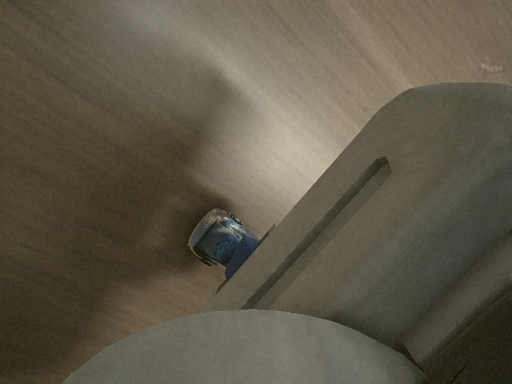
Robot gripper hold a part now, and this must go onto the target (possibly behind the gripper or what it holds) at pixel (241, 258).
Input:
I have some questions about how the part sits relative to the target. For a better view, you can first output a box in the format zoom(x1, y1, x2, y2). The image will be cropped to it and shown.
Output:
zoom(210, 180, 310, 280)
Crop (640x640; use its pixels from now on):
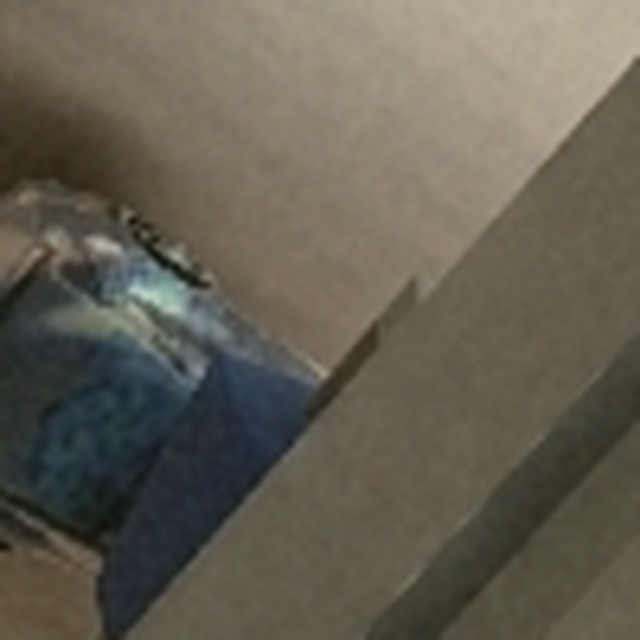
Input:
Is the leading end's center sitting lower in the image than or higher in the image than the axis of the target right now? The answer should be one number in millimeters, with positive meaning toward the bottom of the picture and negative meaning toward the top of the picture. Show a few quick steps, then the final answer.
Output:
Leading end at (278, 510), target at (199, 499)
Gap along the axis ≈ 12.1 mm
Pushed straight on, it lands at (239, 455)
Its miss has a component of 37.9 px toward the top of the picture
Scale that way ≈ 9.85 px/mm
Offset = 37.9 / 9.85 = 3.8 mm
Answer: -3.8
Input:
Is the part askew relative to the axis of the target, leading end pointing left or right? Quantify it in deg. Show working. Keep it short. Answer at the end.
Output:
Leading end at (278, 510)
10 mm back along its center line: (300, 573)
If it were straight, that would be at (313, 561)
The difference has a component of 13.4 px left
At about 11.45 px/mm, that's 13.4 / 11.45 = 1.2 mm
Its tail end leans asin(1.2 / 10) = 7° that way, so its leading end points right
Answer: 7° right
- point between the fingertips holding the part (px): (292, 548)
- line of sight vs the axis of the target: 30°
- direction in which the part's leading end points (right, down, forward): [-0.19, -0.33, 0.92]
